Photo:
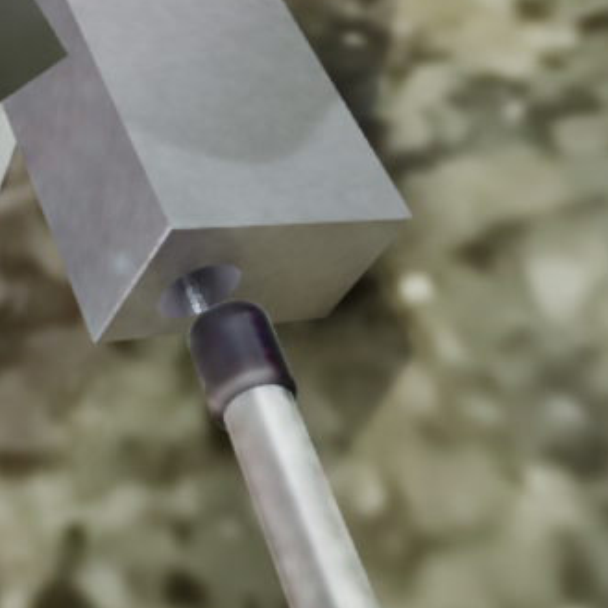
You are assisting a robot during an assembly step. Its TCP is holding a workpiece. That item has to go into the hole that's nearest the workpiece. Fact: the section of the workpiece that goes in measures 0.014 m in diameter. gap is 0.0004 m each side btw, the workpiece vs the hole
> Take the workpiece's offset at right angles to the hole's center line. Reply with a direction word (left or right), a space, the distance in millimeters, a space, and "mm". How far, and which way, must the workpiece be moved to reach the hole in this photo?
left 2 mm

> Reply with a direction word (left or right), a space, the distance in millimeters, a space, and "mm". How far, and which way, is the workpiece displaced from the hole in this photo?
right 2 mm

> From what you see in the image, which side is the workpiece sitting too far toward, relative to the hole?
The right

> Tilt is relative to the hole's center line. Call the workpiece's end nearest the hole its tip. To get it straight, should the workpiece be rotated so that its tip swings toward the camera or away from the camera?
Toward the camera

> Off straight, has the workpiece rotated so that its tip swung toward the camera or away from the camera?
Away from the camera

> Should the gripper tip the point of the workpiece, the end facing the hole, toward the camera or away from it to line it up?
Toward the camera

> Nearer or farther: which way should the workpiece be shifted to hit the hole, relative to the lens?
Nearer

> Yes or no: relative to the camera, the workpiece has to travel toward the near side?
Yes

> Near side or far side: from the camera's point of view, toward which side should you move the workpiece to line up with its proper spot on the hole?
Near side

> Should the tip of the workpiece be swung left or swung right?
It should be swung left.
